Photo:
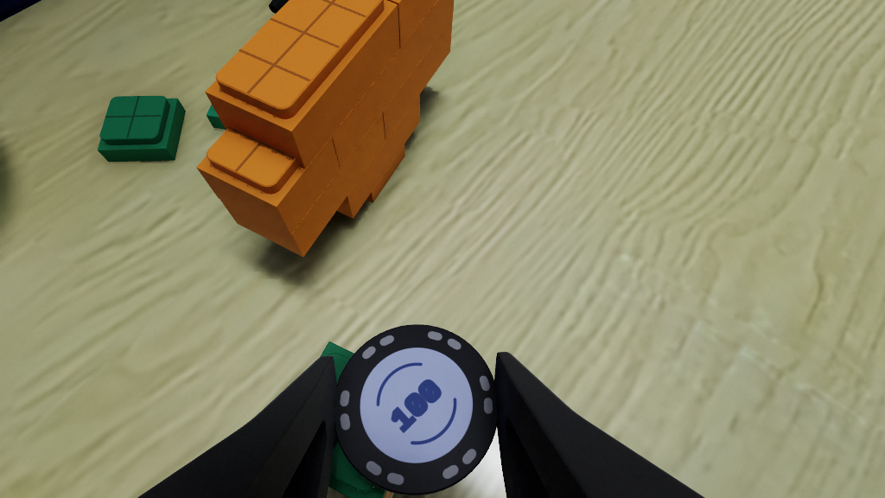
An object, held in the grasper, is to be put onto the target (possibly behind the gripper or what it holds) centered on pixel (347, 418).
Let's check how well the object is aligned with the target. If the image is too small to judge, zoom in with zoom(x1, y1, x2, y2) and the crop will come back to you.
zoom(200, 28, 670, 498)
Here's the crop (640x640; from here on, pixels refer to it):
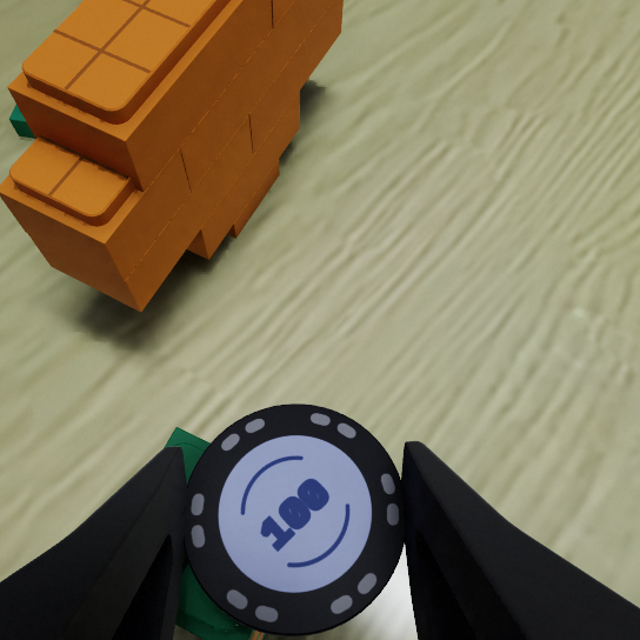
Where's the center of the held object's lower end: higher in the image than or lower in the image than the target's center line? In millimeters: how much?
2.6 mm higher
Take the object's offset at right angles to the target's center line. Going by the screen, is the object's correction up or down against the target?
The correction is down on the screen.
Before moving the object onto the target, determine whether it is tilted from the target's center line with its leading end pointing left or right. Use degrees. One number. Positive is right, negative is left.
0
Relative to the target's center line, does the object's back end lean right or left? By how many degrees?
0°
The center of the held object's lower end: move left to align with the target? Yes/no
yes
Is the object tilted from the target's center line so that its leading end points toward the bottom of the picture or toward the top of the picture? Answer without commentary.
down
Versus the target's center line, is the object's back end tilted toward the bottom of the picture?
no
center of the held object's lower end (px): (295, 513)
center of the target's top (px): (201, 531)
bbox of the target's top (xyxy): [99, 435, 298, 638]
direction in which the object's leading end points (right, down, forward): [-0.04, 0.50, 0.86]
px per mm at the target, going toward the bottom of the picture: 5.7
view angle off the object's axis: 12°
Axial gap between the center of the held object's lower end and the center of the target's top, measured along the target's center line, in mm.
Hard to tell from nearly end-on: roughly 0 to 11 mm. A look from the side would settle it.
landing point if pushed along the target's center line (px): (295, 516)
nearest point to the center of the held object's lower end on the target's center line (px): (198, 528)
